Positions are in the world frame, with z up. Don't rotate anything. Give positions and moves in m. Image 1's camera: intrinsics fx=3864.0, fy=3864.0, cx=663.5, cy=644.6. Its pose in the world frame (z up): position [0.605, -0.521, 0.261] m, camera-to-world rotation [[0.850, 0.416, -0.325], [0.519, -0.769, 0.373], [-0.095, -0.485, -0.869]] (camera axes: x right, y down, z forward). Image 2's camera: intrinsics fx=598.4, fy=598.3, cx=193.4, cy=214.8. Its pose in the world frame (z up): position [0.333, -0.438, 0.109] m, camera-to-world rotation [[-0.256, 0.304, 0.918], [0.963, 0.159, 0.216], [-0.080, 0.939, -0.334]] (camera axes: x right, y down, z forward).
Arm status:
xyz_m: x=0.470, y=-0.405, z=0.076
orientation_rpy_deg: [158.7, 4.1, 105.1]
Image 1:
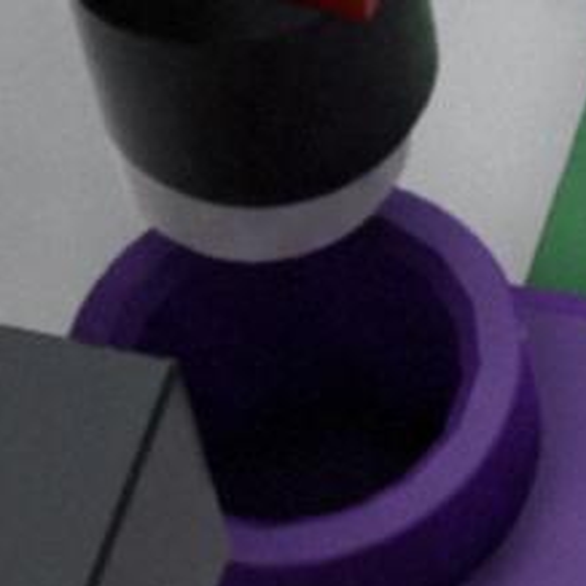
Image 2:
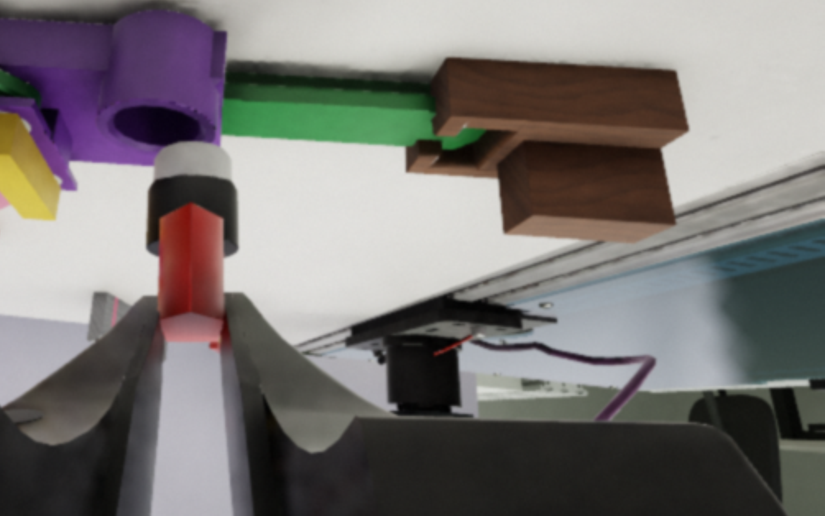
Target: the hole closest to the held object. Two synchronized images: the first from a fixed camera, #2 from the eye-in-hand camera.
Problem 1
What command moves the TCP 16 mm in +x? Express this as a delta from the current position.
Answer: x=0.016, y=0.000, z=0.000
